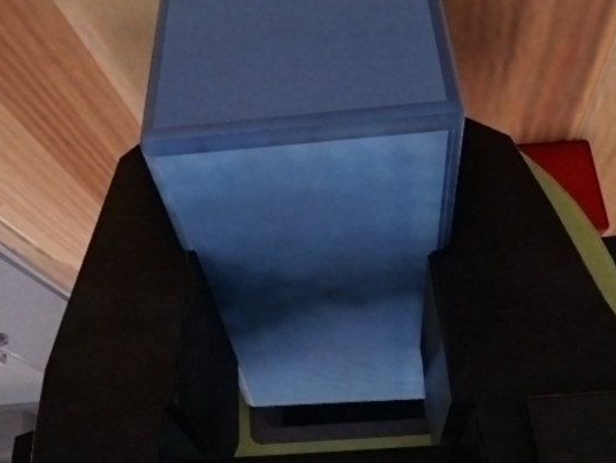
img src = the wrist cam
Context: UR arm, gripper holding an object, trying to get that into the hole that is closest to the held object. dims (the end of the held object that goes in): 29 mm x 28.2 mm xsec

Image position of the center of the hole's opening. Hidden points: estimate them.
(348, 331)
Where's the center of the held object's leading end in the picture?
(333, 322)
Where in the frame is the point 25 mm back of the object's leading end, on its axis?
(322, 233)
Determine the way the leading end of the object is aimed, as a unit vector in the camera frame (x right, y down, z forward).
[0.14, 0.57, 0.81]
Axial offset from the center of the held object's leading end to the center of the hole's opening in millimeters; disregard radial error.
5.9 mm
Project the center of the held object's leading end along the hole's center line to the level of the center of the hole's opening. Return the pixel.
(334, 332)
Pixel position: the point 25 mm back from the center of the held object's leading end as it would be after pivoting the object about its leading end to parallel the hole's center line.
(328, 270)
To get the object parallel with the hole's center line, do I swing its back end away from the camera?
no
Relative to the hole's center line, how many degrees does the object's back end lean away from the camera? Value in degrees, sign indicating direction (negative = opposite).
13
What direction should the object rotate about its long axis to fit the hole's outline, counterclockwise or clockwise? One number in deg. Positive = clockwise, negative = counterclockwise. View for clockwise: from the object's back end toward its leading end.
-1
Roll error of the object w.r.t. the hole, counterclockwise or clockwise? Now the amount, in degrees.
1 degree clockwise
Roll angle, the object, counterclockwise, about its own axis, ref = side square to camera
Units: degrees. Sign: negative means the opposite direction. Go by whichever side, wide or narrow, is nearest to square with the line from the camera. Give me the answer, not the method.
-3
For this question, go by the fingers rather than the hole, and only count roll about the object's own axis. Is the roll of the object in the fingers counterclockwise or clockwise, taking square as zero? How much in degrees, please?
1 degree clockwise
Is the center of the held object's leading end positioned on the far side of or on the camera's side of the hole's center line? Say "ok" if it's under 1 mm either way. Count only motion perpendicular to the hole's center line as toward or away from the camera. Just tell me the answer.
ok
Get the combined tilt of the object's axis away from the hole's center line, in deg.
13
